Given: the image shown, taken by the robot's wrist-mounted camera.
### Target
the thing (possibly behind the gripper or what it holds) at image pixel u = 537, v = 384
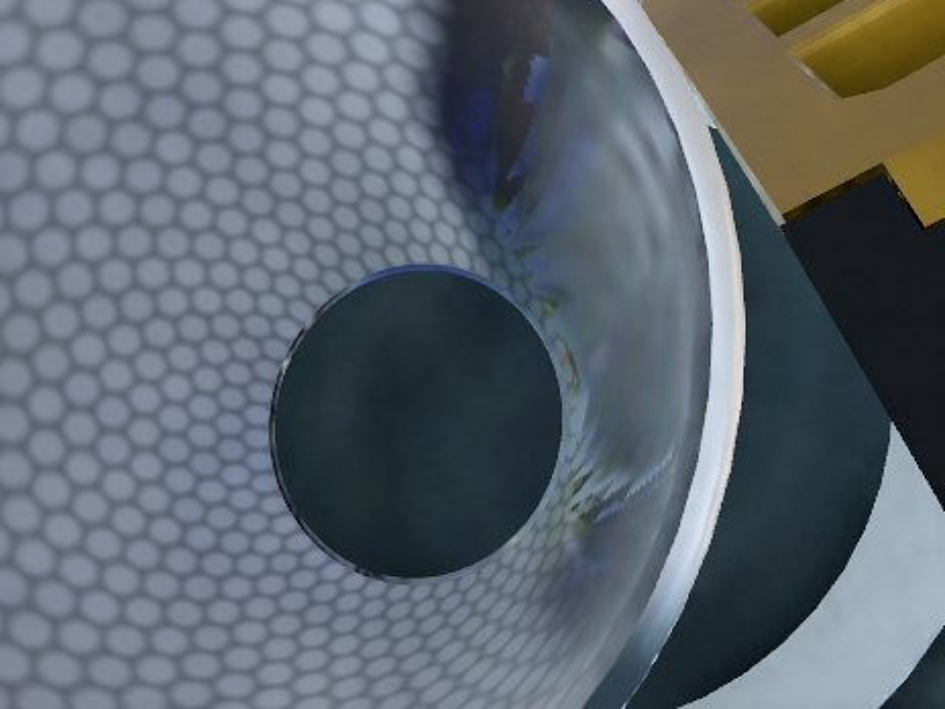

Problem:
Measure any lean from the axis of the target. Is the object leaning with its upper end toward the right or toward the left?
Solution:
Its upper end is leaning toward the left.
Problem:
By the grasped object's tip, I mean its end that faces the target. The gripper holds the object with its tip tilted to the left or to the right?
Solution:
The tip is tilted to the right.
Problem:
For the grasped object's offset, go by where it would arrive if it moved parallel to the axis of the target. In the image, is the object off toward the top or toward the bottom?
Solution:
Bottom
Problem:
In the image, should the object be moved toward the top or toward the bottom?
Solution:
Top
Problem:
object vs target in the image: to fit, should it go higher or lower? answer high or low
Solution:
high
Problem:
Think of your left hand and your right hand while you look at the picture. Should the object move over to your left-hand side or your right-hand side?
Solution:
It should move over to the right-hand side.
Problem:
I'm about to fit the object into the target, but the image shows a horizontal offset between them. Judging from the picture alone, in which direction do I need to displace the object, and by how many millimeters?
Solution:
Right, 7.7 mm.
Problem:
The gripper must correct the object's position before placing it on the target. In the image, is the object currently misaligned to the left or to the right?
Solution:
To the left
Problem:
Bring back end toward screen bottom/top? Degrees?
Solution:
Toward screen top, 8.5°
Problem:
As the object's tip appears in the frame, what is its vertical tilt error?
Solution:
Tip tilted up
